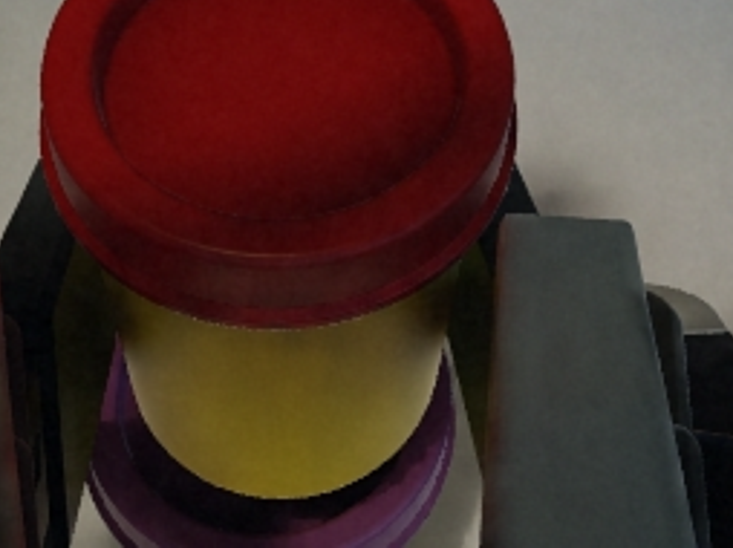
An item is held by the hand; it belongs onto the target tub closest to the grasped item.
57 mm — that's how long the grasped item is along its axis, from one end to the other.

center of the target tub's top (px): (267, 384)
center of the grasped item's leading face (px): (285, 352)
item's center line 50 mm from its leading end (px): (281, 101)
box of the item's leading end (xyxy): [131, 221, 436, 502]
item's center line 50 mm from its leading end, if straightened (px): (279, 93)
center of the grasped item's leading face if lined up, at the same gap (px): (265, 328)
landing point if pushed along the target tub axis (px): (286, 407)
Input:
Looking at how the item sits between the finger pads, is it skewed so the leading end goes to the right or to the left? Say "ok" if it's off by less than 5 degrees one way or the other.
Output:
ok
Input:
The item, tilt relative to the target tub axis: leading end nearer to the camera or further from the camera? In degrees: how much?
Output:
further, 1.1 degrees
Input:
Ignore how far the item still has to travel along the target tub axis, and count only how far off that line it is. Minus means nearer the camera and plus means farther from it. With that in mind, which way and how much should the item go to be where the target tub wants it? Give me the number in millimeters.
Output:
+3.3 mm
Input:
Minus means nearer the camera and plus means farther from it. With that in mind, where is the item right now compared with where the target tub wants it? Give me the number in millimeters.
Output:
-3.3 mm
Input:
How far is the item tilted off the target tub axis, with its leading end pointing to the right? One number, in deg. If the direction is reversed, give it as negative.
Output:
-0.1
